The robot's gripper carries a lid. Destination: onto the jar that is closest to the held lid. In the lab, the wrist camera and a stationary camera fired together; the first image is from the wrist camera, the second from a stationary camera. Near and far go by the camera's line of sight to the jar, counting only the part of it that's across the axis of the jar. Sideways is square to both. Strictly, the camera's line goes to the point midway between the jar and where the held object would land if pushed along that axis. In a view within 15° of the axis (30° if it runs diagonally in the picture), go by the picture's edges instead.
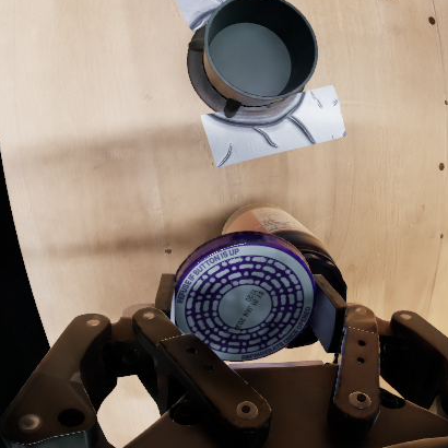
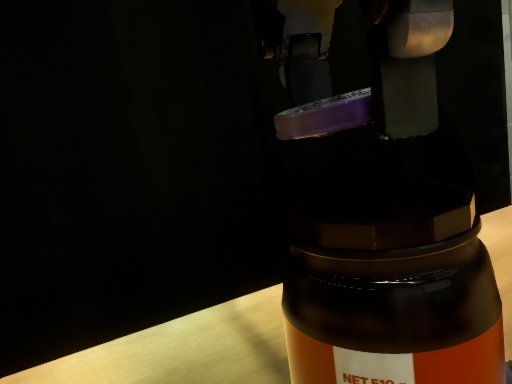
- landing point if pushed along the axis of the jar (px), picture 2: (358, 177)
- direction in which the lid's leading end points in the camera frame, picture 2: [0.26, 0.94, 0.21]
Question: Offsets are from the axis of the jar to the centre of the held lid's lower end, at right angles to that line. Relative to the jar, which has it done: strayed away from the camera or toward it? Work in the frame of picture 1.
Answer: toward
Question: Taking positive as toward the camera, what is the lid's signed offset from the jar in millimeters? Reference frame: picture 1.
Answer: +36 mm
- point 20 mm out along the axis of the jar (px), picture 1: (312, 324)
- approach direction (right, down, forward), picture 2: [0.14, 0.97, 0.18]
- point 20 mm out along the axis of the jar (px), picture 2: (368, 139)
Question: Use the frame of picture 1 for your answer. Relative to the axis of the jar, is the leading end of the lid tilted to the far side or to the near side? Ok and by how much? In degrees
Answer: near side, 6.0°
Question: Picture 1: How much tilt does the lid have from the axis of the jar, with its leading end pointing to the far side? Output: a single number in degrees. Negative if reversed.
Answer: -6.0
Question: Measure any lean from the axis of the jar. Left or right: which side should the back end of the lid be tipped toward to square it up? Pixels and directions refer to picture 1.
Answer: Right
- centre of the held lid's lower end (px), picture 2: (352, 118)
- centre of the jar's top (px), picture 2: (373, 199)
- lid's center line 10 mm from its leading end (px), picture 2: (347, 95)
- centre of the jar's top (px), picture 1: (301, 306)
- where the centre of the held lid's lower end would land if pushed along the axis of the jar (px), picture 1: (235, 275)
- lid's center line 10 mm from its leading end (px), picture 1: (245, 310)
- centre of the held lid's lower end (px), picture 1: (242, 297)
